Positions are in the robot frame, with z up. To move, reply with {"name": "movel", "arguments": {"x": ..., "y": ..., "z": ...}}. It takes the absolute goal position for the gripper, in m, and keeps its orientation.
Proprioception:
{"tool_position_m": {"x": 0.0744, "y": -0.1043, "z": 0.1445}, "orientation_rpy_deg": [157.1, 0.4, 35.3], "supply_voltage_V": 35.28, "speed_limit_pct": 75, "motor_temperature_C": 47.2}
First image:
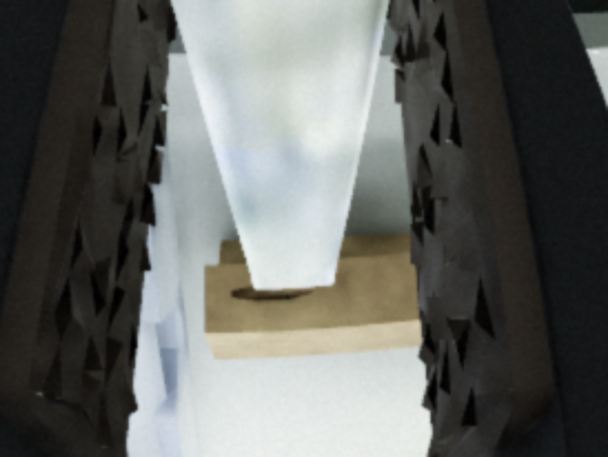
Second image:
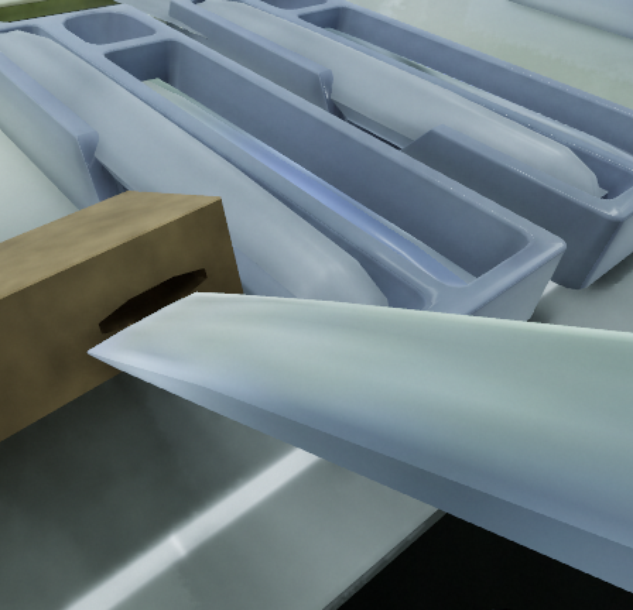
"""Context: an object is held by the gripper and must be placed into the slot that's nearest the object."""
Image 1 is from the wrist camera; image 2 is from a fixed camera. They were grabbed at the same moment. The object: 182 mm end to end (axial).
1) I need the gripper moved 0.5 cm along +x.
{"name": "movel", "arguments": {"x": 0.0794, "y": -0.1043, "z": 0.1445}}
